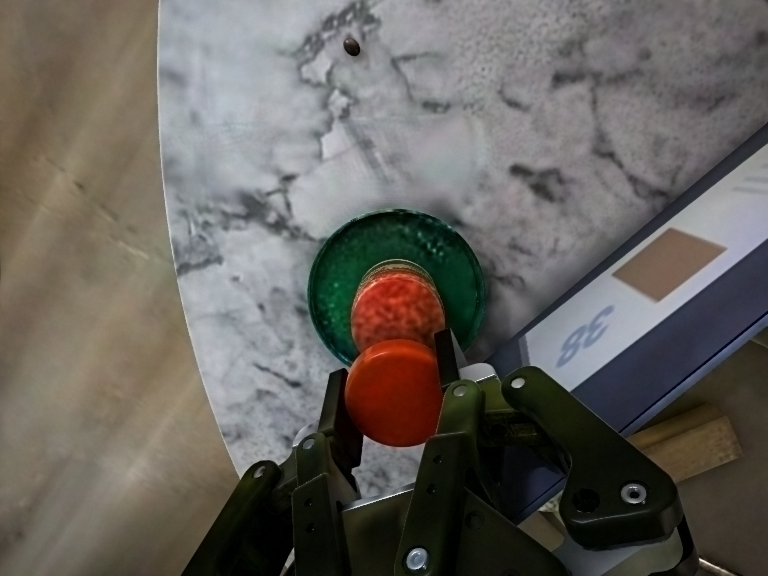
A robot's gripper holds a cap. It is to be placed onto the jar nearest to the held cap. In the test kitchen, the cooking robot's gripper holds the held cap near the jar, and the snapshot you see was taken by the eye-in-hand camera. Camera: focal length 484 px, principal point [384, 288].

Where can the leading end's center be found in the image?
[399, 387]
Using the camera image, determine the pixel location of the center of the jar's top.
[398, 327]
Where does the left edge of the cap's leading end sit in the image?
[346, 383]
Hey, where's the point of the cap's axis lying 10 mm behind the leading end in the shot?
[398, 401]
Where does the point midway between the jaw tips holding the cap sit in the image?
[398, 365]
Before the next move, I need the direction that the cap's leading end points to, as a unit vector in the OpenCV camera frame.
[0.07, -0.33, 0.94]
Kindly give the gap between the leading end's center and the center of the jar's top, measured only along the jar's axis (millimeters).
13.1
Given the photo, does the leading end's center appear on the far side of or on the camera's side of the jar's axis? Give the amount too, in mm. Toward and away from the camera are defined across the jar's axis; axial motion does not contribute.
21.3 mm to the far side
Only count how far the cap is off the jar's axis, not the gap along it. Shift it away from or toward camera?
Toward
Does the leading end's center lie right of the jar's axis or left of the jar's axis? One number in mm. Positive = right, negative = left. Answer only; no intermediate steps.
2.2
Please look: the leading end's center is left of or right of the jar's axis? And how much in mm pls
2.2 mm right
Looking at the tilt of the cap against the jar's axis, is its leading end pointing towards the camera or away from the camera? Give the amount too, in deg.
7 deg towards
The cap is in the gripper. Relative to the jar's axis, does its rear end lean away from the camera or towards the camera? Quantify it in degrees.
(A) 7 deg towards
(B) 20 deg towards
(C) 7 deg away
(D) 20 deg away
C
